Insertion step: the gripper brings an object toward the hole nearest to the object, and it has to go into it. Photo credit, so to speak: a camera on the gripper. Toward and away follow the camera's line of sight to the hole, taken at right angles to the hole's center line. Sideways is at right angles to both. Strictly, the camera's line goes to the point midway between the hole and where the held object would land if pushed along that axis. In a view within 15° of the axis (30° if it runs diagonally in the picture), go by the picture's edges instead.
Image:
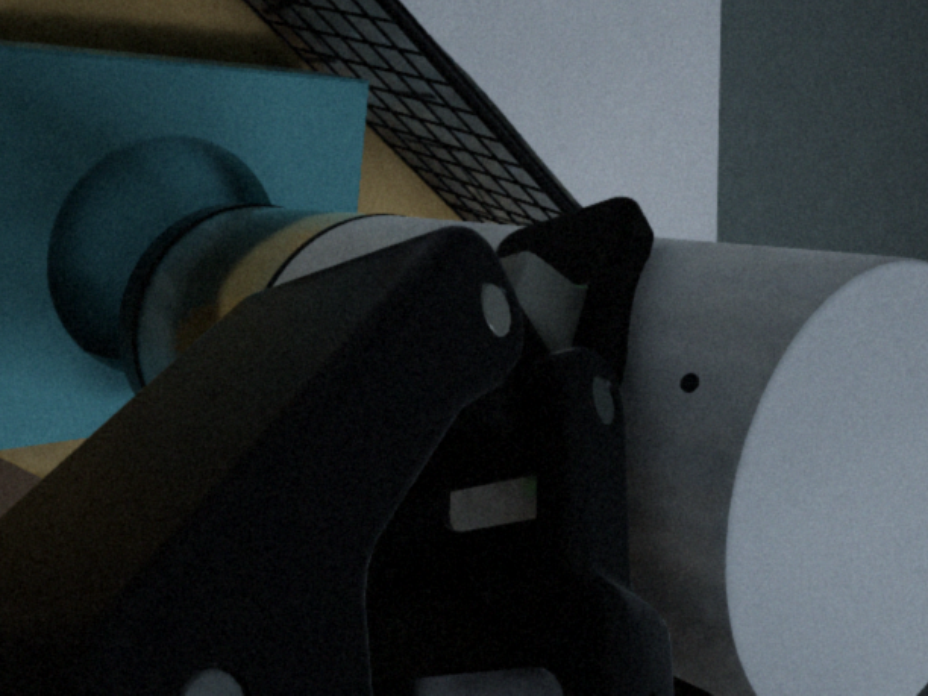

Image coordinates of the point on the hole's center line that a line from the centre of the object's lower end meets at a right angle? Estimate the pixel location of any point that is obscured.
(218, 281)
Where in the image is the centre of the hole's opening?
(171, 258)
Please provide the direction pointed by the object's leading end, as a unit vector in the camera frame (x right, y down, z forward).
[-0.59, -0.12, 0.80]
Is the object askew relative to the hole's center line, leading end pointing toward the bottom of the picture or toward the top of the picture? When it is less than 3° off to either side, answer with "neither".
down
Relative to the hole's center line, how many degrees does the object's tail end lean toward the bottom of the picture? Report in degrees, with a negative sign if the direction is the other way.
-6
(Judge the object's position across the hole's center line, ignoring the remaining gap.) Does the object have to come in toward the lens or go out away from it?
in
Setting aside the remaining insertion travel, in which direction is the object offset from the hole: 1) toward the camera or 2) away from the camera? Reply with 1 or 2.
2
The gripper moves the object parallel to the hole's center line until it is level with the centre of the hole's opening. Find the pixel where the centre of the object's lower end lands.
(190, 301)
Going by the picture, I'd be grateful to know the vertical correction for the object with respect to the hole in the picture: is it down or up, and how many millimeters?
Up, 7.6 mm
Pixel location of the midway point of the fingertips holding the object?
(672, 367)
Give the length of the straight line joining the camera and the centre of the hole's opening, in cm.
29.2 cm
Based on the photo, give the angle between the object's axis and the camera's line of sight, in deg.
25
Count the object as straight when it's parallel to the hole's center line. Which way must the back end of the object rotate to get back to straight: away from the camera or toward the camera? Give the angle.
Away from the camera, 8°
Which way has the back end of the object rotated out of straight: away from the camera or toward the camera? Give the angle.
Toward the camera, 8°
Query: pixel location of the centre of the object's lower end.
(238, 326)
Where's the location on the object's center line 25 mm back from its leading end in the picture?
(284, 338)
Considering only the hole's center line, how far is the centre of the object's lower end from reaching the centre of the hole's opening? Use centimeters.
2.58 cm
